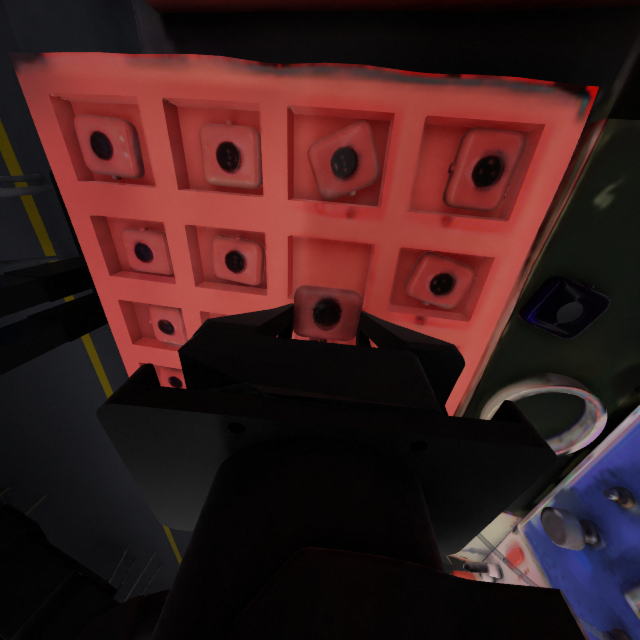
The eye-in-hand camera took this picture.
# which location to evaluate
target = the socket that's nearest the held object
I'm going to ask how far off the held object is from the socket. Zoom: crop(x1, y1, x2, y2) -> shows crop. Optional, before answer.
crop(260, 170, 460, 370)
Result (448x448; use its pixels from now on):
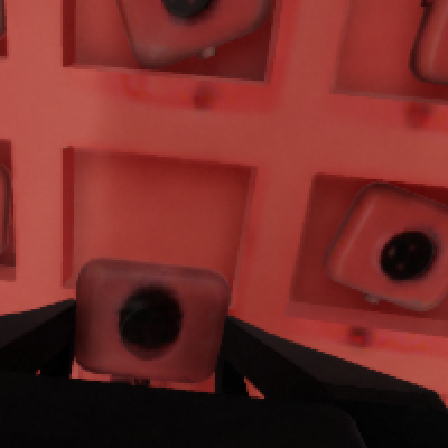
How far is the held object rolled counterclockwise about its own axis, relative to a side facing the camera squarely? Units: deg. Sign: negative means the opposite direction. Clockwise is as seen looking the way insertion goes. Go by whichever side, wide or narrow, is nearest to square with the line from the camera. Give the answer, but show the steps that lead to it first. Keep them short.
Across its leading end, its midline runs from [77, 308] to [221, 324]
Square to the camera, that would run from [77, 312] to [222, 320]
So it's rolled about 4° clockwise
Answer: -4
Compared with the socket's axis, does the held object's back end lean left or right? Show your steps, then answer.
Leading end at [149, 316]
10 mm back along its center line: [148, 334]
If it were straight, that would be at [145, 332]
The difference has a component of 3.9 px right
At about 3.74 px/mm, that's 3.9 / 3.74 = 1.0 mm
Its back end leans asin(1.0 / 10) = 6° that way, so its leading end points left
Answer: Right
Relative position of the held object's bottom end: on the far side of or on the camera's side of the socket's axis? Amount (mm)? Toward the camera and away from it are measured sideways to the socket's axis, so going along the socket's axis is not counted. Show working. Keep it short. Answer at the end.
Leading end at [149, 316], socket at [152, 231]
Gap along the axis ≈ 35.1 mm
Pushed straight in, it lands at [161, 273]
Its miss has a component of 37.5 px away from the camera
Scale that way ≈ 2.86 px/mm
Offset = 37.5 / 2.86 = 13.1 mm
Answer: Far side, 13.1 mm
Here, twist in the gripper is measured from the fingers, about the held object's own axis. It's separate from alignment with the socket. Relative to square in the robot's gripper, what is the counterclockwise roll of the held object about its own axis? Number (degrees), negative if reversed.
0
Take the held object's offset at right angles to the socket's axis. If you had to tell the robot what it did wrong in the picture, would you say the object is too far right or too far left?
I'd say it's too far right.
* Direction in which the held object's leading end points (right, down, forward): [0.05, -0.51, 0.86]
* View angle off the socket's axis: 17 degrees
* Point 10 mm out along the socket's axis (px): [149, 240]
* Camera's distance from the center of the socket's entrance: 18.3 cm
